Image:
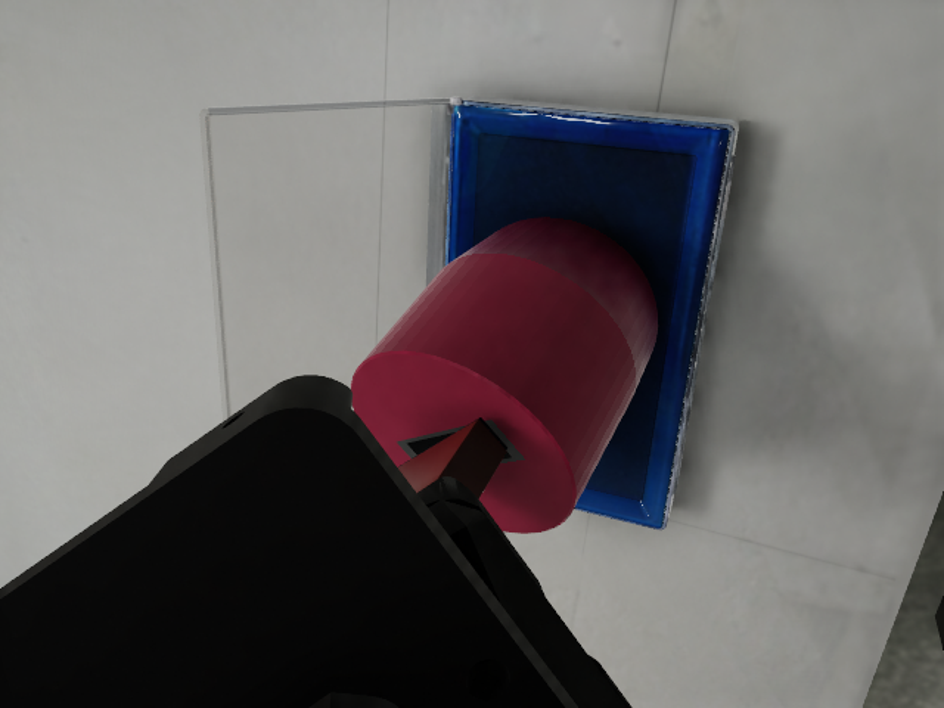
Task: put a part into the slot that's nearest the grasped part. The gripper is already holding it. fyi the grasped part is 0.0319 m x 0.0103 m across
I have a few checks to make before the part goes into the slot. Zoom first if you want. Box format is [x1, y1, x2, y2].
[370, 300, 580, 510]
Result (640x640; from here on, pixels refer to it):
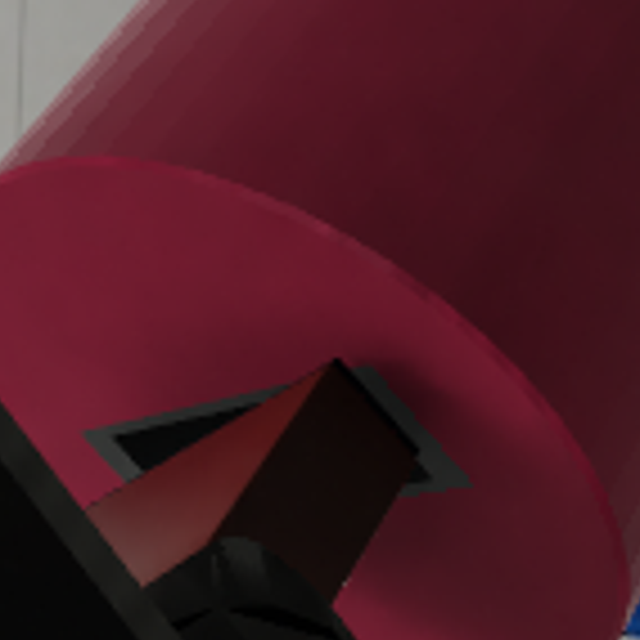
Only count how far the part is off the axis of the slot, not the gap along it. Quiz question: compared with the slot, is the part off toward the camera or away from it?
Toward it
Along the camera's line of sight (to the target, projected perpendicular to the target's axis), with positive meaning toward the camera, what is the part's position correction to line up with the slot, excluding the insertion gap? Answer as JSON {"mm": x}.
{"mm": -7.5}
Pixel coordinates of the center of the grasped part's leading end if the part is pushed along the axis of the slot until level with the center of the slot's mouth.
(288, 417)
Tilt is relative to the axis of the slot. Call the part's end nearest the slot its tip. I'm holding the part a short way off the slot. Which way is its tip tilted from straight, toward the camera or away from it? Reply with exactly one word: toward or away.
away
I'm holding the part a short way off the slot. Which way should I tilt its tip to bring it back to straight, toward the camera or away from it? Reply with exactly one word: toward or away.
toward
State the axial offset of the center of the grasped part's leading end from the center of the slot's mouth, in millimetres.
6.9 mm
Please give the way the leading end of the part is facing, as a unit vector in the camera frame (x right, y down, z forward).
[0.38, -0.49, 0.79]
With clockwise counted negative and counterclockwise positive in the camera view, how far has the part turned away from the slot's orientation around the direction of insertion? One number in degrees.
+7.1°
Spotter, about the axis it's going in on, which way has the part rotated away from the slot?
Counterclockwise
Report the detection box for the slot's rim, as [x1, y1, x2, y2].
[110, 382, 434, 522]
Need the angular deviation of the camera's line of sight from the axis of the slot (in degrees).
59.9°
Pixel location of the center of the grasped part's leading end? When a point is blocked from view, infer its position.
(246, 479)
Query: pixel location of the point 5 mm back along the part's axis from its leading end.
(220, 516)
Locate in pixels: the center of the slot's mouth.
(263, 457)
